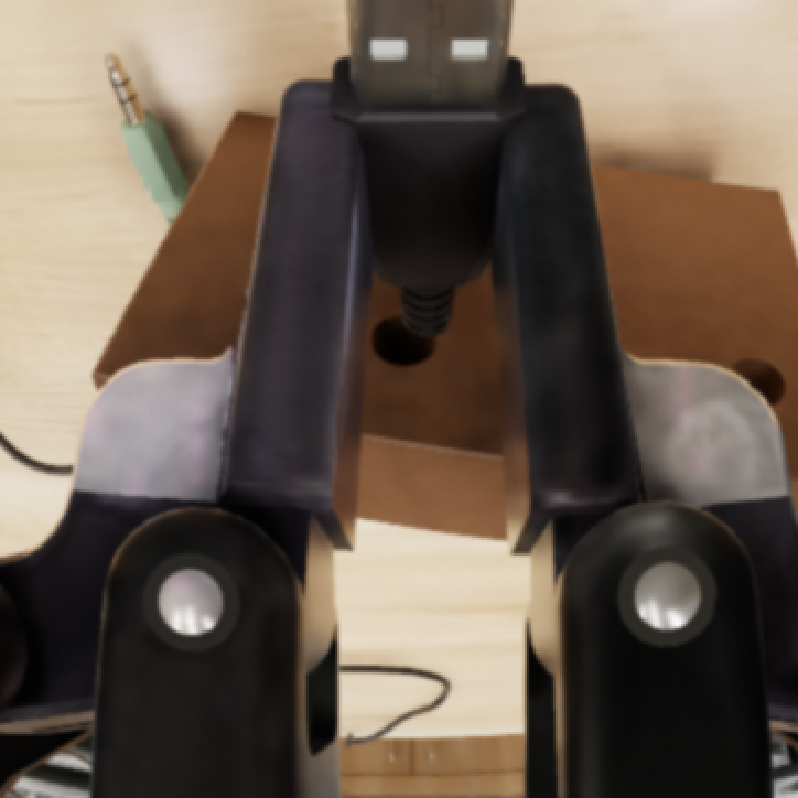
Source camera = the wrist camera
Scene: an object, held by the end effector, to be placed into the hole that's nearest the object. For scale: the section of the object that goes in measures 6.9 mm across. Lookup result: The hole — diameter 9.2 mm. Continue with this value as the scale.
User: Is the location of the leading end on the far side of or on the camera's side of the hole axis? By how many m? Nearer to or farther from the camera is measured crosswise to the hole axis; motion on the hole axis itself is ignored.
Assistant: Camera's side, 0.0059 m
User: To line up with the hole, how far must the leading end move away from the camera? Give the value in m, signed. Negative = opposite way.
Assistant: 0.0059
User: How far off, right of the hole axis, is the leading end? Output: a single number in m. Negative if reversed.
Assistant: 0.0028
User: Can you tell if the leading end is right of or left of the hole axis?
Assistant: Right
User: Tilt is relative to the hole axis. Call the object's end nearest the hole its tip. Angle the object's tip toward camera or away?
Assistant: toward
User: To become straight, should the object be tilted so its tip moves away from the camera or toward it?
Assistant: It should be tilted so its tip moves toward the camera.
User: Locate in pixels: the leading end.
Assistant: (427, 316)
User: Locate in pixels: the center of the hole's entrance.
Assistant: (403, 340)
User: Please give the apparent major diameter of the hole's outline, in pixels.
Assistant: 66 px
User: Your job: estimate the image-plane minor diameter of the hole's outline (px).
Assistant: 50 px
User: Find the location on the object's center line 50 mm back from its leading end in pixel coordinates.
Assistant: (428, 37)
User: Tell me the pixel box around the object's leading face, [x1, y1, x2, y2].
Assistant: [401, 293, 452, 339]
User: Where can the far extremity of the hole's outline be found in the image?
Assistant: (406, 315)
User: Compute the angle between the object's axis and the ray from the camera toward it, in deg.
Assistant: 25°
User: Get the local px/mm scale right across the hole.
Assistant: 7.1
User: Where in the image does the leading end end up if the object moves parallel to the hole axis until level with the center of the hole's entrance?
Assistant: (420, 375)
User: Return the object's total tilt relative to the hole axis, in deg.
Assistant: 16°
